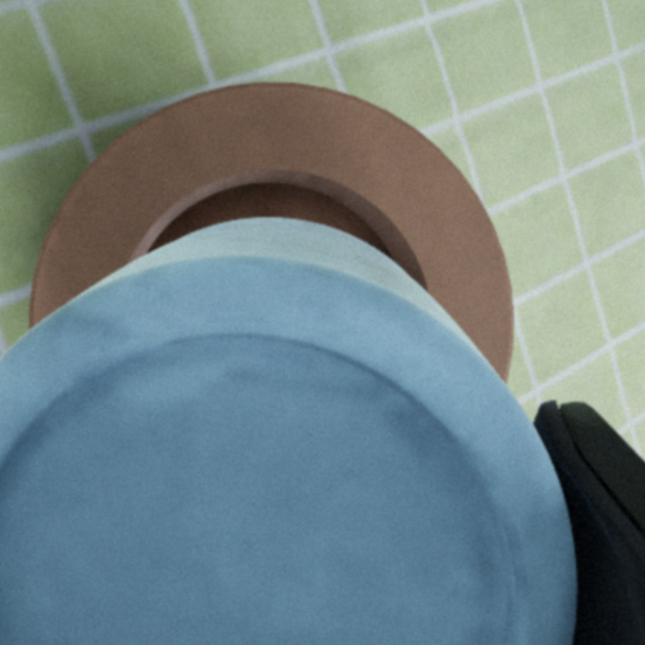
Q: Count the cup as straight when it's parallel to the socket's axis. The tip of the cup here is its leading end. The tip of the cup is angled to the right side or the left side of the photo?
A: It is angled to the right side.

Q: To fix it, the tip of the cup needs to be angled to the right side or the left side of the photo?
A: It needs to be angled to the left side.

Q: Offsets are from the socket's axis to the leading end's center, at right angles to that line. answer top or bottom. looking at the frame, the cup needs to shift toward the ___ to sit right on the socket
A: top

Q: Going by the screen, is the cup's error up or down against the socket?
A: The error is down on the screen.

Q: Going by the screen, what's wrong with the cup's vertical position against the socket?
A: It's low

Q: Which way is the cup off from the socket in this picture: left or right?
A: left
